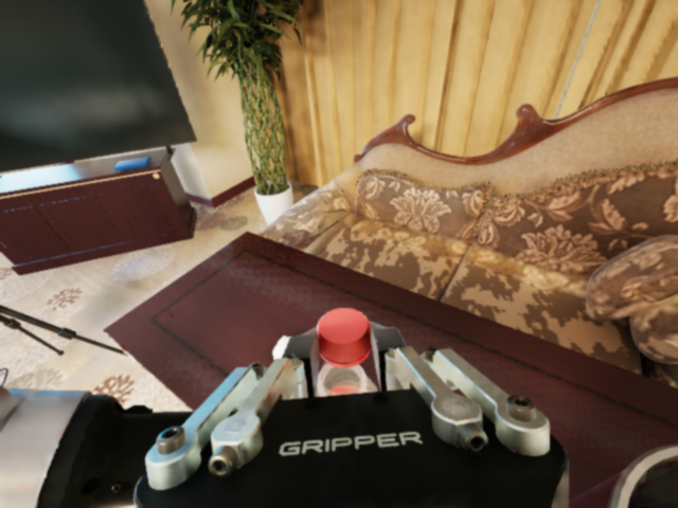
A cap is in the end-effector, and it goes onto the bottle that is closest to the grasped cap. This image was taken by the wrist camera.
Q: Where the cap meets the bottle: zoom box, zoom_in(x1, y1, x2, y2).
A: zoom_in(290, 300, 450, 460)
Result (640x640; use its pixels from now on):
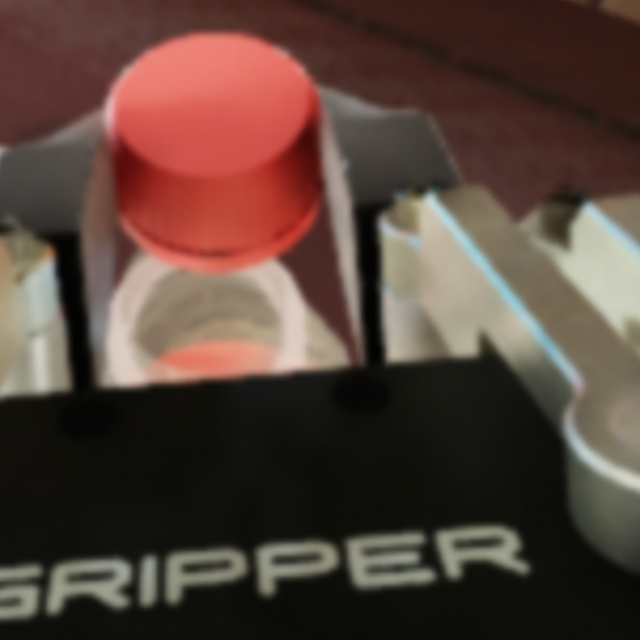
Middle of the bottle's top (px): (206, 325)
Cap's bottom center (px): (217, 184)
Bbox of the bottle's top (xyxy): [106, 235, 306, 430]
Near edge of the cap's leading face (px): (229, 272)
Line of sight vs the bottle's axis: 27.4°
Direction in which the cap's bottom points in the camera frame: [0.06, 0.85, 0.52]
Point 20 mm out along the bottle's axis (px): (197, 259)
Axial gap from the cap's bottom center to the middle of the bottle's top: 30.7 mm
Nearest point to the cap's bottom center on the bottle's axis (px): (191, 220)
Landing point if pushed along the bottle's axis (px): (228, 291)
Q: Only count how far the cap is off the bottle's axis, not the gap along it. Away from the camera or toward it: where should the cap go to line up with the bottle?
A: Toward it
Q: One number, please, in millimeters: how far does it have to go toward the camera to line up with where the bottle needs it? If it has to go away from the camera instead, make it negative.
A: +5.3 mm
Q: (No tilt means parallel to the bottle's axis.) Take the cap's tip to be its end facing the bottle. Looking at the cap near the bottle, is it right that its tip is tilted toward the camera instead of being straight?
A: Yes
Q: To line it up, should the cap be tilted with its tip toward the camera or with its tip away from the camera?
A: Tilt it 7.0° with its tip away from the camera.
